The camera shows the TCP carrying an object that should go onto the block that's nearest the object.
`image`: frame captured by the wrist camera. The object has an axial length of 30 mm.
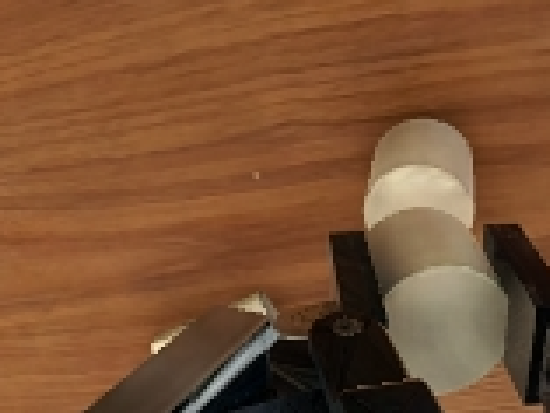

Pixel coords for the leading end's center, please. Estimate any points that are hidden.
(416, 265)
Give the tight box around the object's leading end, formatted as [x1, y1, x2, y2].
[351, 206, 479, 321]
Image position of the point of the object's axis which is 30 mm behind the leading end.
(441, 333)
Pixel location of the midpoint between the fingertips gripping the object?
(422, 269)
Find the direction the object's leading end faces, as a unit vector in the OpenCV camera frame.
[-0.09, -0.34, 0.93]
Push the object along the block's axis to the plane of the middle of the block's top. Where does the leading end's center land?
(420, 196)
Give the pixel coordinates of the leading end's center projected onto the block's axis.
(414, 285)
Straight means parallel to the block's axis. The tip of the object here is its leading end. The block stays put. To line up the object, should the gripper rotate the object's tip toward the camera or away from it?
Rotate the tip 9° toward the camera.
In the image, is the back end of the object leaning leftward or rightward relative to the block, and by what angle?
Rightward, 11°
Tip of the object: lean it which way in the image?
Right
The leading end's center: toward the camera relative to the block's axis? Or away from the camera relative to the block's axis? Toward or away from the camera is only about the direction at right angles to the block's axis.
Toward
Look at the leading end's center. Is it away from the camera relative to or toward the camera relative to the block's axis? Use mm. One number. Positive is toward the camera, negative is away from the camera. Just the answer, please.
+5.3
